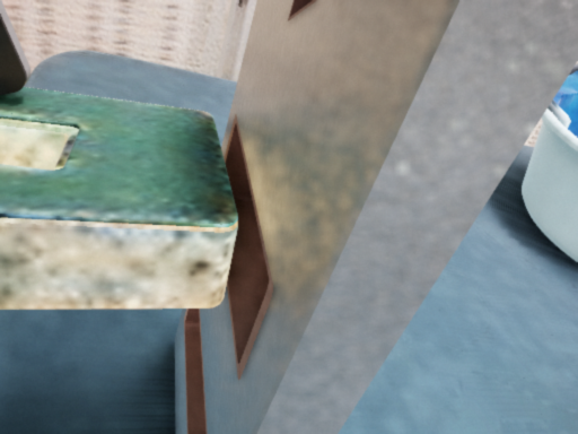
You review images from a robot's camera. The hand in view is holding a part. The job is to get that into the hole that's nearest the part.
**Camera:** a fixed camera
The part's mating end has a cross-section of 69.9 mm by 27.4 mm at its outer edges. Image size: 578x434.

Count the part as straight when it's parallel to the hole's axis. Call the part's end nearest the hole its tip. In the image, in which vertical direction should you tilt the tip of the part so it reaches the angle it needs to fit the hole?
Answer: Down

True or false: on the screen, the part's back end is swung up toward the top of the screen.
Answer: False

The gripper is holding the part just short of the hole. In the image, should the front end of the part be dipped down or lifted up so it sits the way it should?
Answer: down

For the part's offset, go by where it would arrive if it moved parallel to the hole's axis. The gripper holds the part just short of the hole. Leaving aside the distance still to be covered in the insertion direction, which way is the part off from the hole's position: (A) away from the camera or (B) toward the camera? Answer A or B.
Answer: A

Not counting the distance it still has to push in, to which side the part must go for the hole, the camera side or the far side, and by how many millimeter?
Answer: To the camera side, 9.3 mm.

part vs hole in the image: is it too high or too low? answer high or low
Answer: high

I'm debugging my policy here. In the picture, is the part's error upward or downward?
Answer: Upward

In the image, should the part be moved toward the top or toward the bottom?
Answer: Bottom
